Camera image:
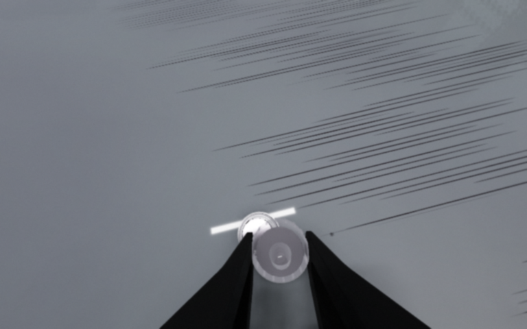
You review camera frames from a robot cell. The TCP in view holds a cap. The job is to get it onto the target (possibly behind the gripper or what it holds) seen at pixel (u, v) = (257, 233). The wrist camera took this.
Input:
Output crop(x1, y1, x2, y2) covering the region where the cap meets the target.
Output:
crop(200, 170, 340, 310)
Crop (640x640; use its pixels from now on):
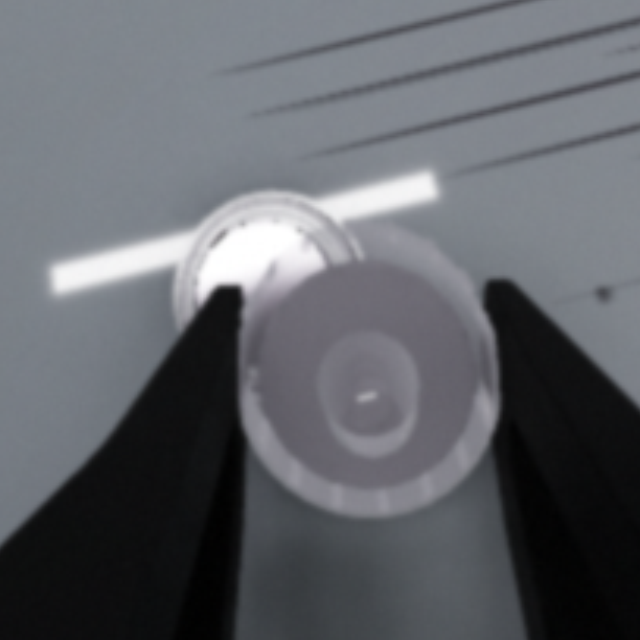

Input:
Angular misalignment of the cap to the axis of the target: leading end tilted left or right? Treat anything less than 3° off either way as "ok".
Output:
ok

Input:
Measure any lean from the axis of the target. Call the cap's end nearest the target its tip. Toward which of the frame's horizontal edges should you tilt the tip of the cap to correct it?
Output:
Toward the bottom edge

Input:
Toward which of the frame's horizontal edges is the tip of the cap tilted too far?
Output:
Toward the top edge

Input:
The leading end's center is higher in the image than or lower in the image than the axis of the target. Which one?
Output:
lower

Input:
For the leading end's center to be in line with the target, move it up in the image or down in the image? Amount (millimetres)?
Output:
up, 7.4 mm

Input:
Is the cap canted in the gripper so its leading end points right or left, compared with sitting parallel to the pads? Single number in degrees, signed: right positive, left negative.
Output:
0.3
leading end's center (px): (363, 344)
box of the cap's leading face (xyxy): [240, 216, 487, 476]
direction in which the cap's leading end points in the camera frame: [0.04, 0.10, 0.99]
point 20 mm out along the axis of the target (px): (248, 278)

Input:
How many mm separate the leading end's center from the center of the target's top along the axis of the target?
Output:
Hard to tell from nearly end-on: roughly 6 to 20 mm. A side view would settle it.
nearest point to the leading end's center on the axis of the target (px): (253, 282)
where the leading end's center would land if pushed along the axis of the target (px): (361, 346)
